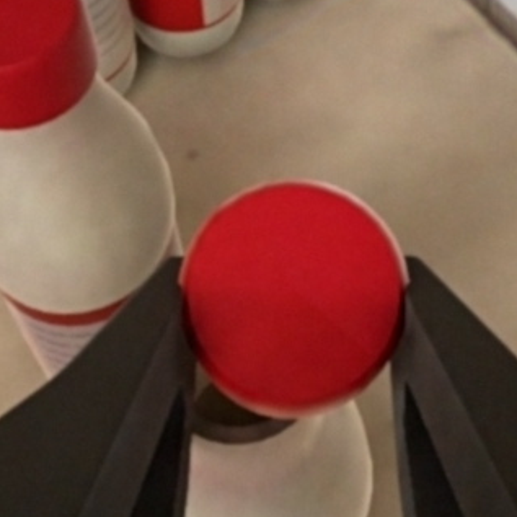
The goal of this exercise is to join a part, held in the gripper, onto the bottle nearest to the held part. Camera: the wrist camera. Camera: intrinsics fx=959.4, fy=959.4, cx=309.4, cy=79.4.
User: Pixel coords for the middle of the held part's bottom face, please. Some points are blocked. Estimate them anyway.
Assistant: (293, 306)

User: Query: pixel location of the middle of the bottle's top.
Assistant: (239, 354)

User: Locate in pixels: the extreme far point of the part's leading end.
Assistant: (288, 202)

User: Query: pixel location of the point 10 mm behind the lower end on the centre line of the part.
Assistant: (293, 294)

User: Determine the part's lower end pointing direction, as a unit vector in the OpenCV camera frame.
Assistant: [-0.02, 0.35, 0.94]

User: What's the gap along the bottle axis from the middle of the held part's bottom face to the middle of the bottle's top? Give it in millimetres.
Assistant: 5.2 mm

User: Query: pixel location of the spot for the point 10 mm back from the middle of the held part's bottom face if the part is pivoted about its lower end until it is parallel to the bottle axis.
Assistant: (294, 271)

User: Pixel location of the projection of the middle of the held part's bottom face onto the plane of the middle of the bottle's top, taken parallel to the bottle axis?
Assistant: (292, 323)

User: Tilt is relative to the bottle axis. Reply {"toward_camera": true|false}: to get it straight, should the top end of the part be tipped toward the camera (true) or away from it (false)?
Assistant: {"toward_camera": false}

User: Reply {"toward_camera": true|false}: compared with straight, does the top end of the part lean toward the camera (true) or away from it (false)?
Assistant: {"toward_camera": true}

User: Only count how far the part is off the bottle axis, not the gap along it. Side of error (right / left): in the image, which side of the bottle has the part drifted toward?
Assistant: Right

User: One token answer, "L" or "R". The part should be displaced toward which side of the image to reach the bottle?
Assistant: L

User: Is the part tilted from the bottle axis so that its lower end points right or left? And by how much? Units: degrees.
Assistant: right, 1 degree

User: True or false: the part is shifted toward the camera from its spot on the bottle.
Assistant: False

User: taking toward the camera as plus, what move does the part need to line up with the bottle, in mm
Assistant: +3.6 mm
